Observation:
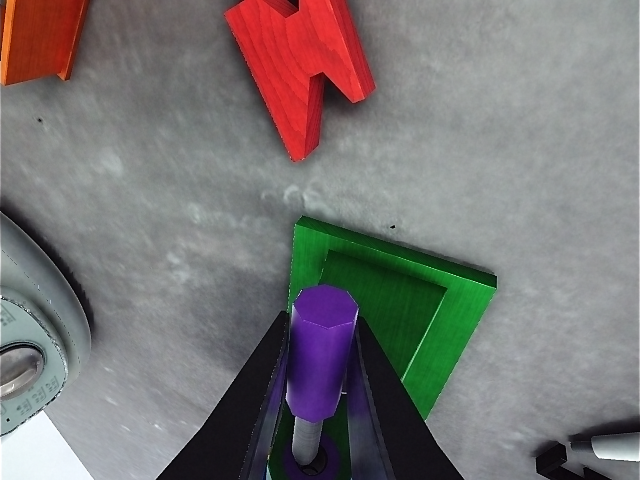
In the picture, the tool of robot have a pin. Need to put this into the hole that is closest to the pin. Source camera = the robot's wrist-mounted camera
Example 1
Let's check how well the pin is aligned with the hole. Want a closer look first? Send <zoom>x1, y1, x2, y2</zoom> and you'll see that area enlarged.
<zoom>250, 380, 350, 480</zoom>
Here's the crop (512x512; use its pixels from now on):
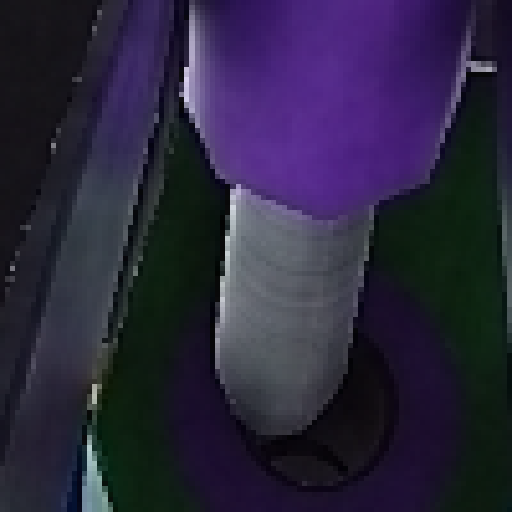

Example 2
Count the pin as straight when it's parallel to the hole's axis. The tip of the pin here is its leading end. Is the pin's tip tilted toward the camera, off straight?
Yes.

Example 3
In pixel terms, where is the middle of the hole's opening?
(316, 402)

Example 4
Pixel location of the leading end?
(275, 389)

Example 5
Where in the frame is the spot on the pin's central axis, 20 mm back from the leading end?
(304, 193)

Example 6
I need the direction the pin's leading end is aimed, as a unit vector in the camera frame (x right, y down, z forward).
[-0.10, 0.84, 0.53]

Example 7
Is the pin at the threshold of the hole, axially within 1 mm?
yes

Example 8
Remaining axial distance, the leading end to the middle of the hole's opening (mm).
1 mm

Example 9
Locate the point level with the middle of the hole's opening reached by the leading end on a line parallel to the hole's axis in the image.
(274, 395)

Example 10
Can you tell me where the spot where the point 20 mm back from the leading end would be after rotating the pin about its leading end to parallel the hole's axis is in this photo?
(301, 219)
